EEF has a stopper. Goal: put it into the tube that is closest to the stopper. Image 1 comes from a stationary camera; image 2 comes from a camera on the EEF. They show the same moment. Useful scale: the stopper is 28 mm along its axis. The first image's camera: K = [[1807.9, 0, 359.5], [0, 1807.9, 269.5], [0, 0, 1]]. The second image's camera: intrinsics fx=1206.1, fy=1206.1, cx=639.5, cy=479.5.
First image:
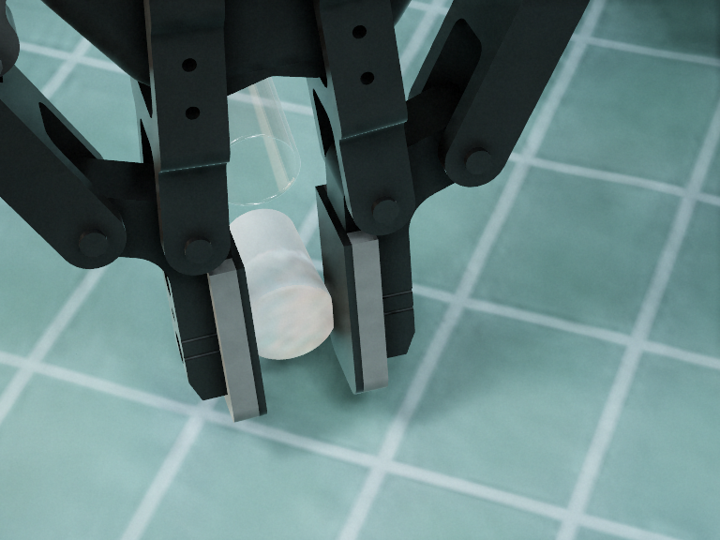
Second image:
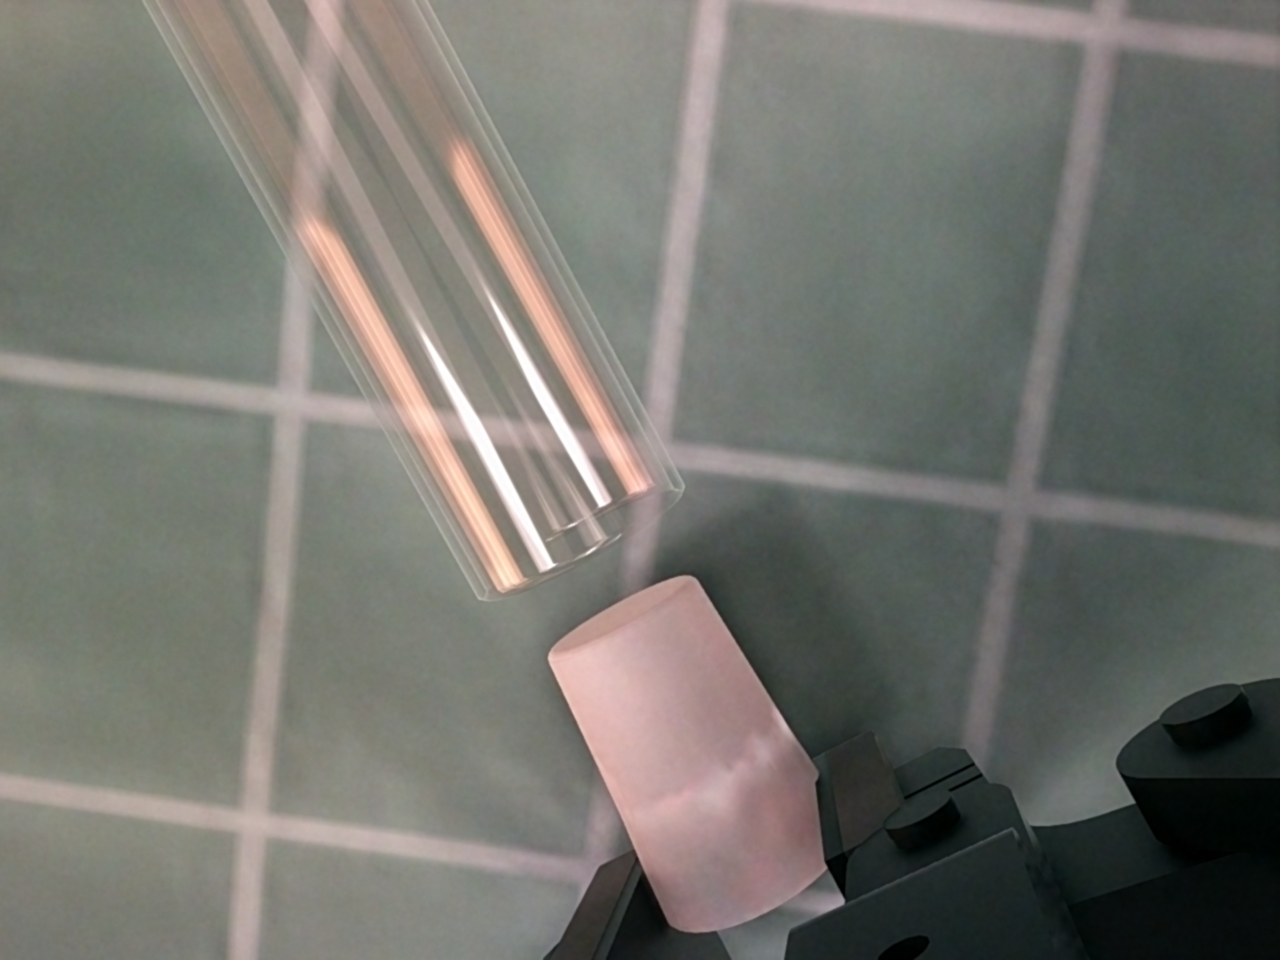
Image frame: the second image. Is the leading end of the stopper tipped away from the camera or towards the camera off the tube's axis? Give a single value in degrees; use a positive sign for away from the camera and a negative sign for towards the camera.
4

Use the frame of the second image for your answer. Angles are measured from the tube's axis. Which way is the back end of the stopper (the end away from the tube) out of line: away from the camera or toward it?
Toward it

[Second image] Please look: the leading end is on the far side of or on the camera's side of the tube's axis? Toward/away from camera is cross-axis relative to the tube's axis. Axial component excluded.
far side

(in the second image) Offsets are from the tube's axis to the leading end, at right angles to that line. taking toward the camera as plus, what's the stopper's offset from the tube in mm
-10.4 mm
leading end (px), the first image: (258, 237)
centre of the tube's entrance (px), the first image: (254, 171)
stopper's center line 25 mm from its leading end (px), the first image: (285, 314)
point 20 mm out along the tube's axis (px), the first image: (275, 234)
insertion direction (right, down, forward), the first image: [-0.25, -0.68, 0.69]
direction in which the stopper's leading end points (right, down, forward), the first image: [-0.26, -0.63, 0.73]
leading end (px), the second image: (619, 613)
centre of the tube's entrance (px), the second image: (582, 542)
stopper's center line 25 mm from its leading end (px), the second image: (744, 843)
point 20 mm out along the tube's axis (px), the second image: (691, 743)
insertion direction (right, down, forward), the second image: [-0.47, -0.87, -0.12]
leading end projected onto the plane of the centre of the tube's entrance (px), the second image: (573, 528)
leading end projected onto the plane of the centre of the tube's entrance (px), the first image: (249, 208)

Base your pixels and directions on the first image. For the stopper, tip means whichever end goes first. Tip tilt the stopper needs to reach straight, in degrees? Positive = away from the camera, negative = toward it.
-4°

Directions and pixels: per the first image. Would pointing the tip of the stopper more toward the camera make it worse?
No
